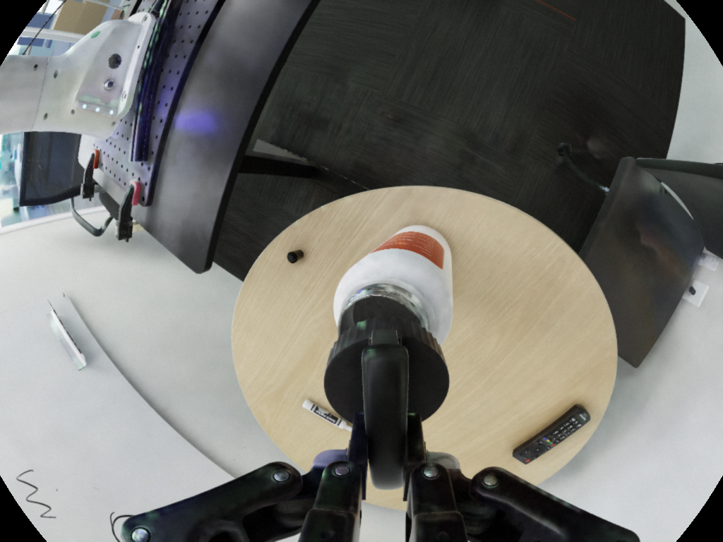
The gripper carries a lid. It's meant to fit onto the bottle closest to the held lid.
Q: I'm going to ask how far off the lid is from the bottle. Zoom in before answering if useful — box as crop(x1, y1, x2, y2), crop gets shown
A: crop(200, 230, 500, 530)
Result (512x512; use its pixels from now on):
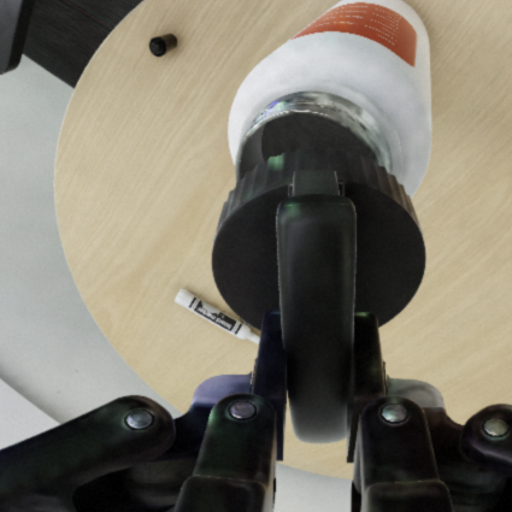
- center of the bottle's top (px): (306, 181)
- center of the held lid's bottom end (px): (317, 234)
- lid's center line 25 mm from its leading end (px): (318, 280)
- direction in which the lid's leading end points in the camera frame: [0.07, -0.27, 0.96]
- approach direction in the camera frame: [0.29, -0.26, 0.92]
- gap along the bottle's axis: 16 mm
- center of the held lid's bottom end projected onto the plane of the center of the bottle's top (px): (327, 211)
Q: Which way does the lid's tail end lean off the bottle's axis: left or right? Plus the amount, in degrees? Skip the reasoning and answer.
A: 13 deg right
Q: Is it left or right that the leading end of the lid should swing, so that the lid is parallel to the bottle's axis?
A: right
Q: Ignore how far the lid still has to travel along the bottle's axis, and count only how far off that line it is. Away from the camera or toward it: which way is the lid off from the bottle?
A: away
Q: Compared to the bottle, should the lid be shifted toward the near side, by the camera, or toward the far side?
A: Toward the near side, 8 mm.
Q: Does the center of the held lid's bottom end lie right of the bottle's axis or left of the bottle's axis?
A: right
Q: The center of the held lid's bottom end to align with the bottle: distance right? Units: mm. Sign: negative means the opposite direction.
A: -12
